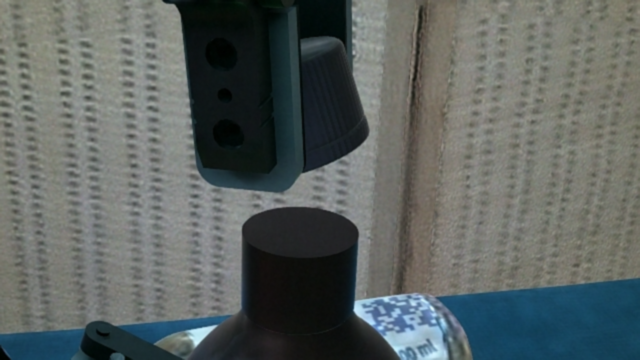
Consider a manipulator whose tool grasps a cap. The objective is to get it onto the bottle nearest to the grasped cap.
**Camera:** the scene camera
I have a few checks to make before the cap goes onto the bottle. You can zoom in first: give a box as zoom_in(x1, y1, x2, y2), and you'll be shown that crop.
zoom_in(190, 70, 430, 310)
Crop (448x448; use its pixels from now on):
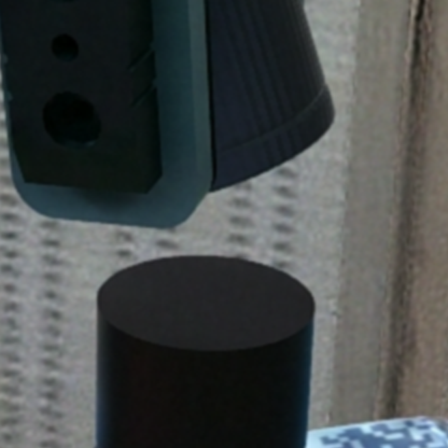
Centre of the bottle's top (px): (206, 299)
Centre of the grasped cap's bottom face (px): (208, 153)
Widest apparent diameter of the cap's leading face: 268 px
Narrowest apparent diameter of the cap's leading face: 79 px
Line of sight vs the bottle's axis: 64 degrees
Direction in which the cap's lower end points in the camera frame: [0.28, 0.90, 0.33]
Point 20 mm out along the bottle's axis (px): (213, 152)
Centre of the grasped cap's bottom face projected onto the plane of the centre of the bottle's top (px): (200, 298)
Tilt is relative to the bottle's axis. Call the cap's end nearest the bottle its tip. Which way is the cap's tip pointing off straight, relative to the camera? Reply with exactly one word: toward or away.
toward
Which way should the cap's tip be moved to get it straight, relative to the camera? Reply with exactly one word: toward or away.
away
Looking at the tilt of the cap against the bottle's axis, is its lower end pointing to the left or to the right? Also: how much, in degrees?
Right, 19 degrees
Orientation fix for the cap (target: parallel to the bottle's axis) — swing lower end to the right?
No
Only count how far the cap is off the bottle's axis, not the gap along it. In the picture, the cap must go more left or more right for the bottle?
More right
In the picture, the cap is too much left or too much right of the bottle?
Too much left
